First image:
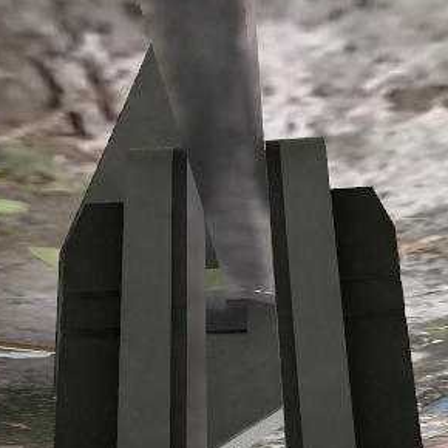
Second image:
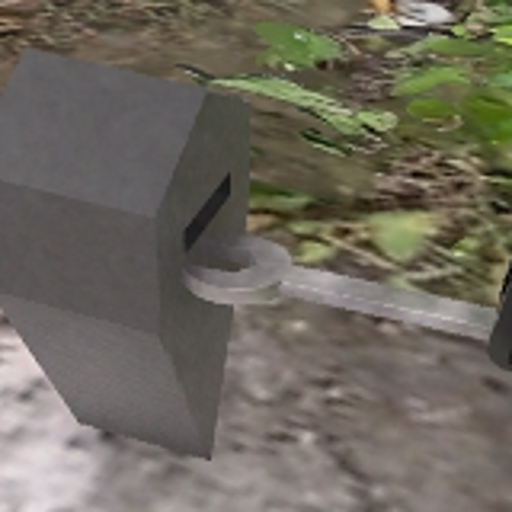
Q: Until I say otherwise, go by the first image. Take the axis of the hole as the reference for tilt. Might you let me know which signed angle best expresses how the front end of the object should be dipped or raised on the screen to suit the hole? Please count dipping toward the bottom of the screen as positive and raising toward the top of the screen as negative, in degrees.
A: +2°
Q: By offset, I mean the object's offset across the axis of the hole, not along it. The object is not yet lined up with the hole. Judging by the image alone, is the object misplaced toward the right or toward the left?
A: Toward the right
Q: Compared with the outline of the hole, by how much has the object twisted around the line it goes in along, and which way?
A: Clockwise, 8°.
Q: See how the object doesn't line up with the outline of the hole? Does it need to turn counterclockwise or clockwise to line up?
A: counterclockwise
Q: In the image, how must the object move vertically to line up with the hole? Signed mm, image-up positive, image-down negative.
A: -3 mm
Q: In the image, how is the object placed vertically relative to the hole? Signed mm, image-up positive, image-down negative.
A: +3 mm
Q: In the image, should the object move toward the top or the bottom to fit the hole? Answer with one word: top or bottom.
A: bottom
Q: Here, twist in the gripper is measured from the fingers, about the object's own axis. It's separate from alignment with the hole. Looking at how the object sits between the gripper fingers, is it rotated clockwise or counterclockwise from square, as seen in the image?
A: Clockwise
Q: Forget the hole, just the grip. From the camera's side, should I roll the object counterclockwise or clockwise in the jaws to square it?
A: counterclockwise
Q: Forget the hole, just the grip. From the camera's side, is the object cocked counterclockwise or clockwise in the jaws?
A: clockwise
